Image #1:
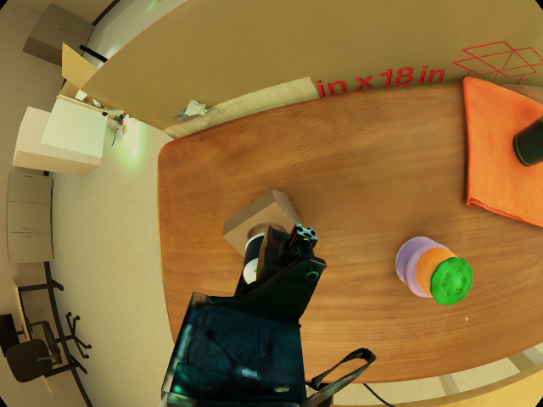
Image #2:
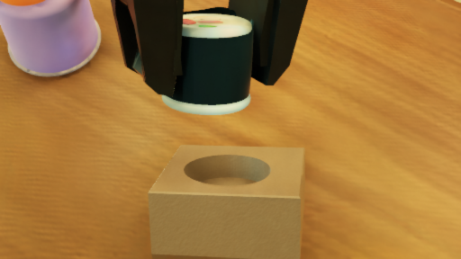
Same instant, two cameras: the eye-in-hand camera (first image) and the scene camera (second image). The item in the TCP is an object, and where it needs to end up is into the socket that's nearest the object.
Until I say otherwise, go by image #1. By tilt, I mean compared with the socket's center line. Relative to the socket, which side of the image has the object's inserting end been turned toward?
Right

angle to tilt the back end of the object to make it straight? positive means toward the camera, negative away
-1.5°

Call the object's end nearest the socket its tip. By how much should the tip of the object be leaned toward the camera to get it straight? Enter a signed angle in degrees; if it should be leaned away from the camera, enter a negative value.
1.5°

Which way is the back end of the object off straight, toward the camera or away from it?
Toward the camera, by 1.5°.

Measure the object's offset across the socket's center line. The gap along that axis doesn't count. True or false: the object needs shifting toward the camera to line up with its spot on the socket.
False
